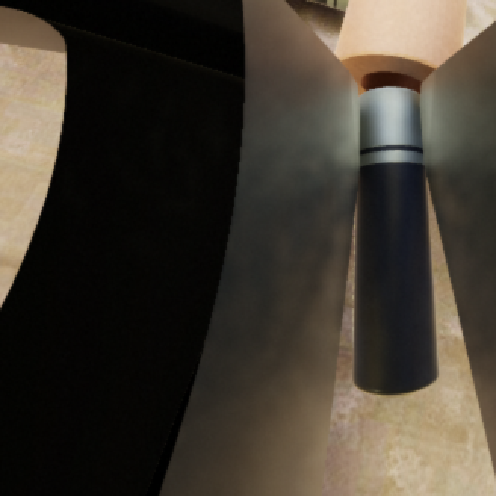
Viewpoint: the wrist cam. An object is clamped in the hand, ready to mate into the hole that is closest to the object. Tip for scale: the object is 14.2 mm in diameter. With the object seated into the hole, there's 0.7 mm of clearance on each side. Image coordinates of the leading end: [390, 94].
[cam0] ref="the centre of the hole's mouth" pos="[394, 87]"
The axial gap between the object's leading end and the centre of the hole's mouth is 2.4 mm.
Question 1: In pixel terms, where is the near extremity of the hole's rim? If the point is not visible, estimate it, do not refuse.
[397, 72]
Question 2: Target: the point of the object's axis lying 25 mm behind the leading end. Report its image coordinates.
[392, 216]
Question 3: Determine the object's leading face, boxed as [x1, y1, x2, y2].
[358, 81, 421, 105]
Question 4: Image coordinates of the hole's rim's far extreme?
[391, 100]
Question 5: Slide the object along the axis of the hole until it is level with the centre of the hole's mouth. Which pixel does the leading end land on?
[391, 84]
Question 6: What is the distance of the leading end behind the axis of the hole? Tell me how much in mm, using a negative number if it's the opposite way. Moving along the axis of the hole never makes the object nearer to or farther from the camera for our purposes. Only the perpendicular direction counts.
-1.6
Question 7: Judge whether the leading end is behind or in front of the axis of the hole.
in front
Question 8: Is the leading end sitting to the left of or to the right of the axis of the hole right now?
left
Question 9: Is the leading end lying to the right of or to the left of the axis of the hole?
left
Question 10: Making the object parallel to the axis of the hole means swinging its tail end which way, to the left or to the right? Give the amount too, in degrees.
11° left
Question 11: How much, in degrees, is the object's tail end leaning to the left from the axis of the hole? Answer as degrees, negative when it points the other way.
-11
